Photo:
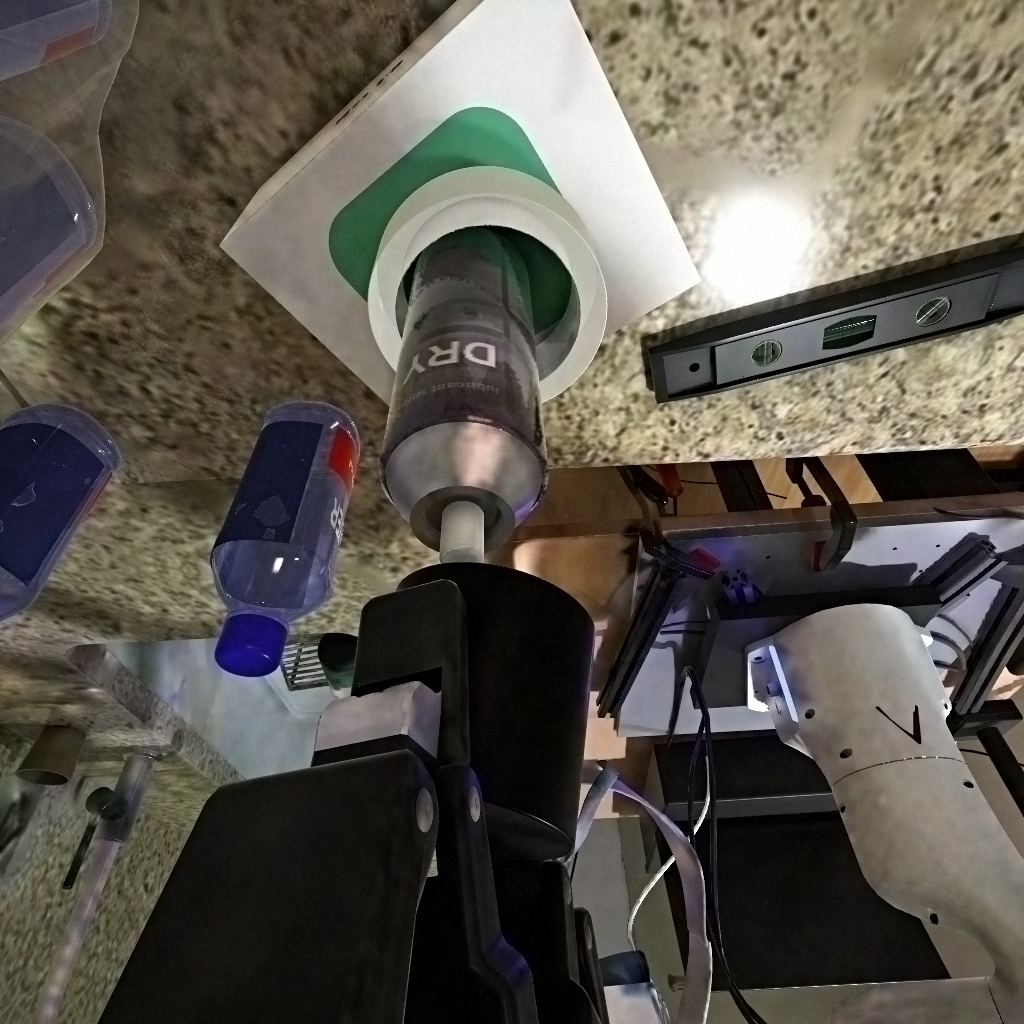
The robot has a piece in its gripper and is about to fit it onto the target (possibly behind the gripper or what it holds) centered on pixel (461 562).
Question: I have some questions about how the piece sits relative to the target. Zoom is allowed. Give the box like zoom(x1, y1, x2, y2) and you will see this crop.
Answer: zoom(320, 430, 610, 720)
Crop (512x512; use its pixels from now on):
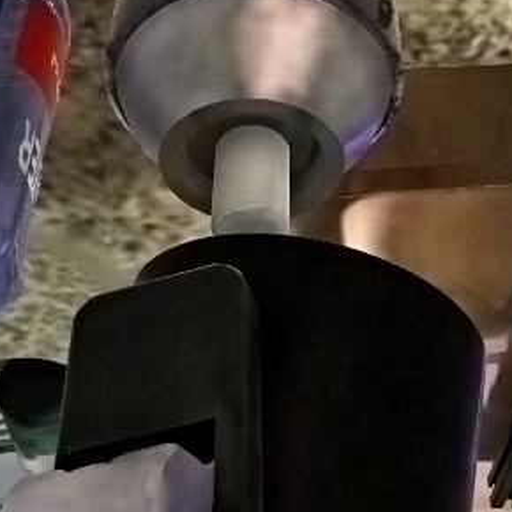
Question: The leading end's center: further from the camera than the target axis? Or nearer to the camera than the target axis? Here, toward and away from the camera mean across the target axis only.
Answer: Further
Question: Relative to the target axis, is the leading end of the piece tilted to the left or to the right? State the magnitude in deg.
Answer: 12° right
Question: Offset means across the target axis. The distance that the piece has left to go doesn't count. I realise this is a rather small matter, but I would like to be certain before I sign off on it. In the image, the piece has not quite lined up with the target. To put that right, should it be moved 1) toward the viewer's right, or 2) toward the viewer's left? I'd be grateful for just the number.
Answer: 2
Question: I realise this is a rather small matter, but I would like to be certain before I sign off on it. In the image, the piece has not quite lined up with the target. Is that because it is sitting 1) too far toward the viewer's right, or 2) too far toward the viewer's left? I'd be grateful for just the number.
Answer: 1
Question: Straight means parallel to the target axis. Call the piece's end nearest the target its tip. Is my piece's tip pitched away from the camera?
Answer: No.
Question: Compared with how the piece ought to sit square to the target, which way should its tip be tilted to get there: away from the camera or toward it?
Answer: Away from the camera
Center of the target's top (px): (249, 233)
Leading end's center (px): (305, 339)
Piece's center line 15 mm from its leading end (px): (283, 437)
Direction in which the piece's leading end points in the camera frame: [0.18, -0.75, 0.64]
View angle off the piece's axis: 61°
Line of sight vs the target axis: 52°
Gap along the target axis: 17.5 mm
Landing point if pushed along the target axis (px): (304, 241)
